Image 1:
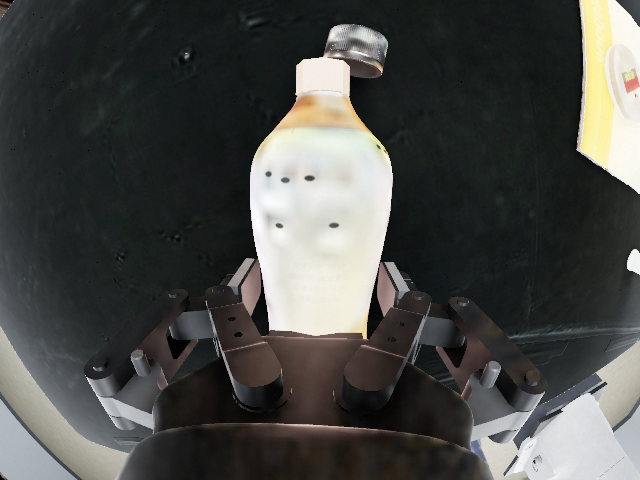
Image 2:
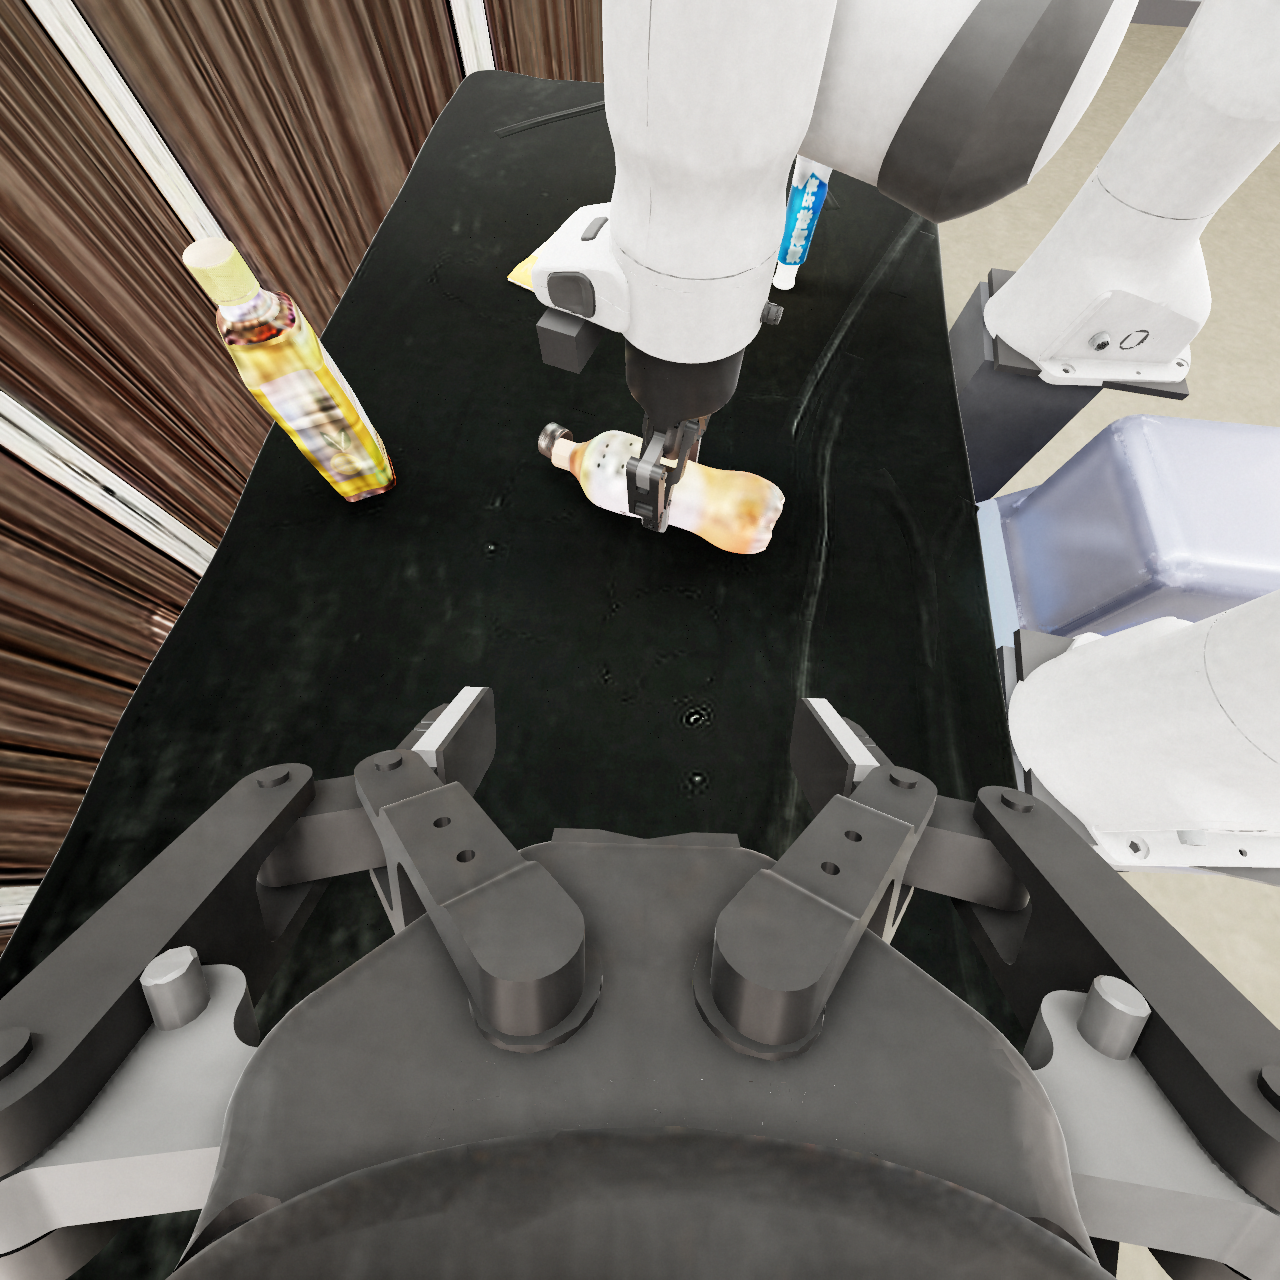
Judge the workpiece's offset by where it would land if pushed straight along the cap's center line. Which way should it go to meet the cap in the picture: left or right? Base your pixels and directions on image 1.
Right
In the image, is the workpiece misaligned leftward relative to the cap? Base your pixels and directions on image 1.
Yes
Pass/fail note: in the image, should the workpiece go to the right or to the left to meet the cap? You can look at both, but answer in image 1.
To the right
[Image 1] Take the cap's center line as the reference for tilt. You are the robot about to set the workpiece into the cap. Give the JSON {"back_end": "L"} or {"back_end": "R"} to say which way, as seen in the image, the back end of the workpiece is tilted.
{"back_end": "R"}
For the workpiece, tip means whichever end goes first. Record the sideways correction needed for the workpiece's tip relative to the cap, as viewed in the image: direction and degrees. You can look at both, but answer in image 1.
Right, 11.1°
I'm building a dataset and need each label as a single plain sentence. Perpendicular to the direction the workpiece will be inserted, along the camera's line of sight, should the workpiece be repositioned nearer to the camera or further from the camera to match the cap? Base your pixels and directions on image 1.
It should be repositioned further from the camera.
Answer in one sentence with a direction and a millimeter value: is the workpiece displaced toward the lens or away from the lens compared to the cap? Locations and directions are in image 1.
It is displaced 8.4 mm toward the lens.
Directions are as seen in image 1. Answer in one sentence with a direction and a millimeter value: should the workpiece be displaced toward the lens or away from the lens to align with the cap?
It should be displaced 8.4 mm away from the lens.
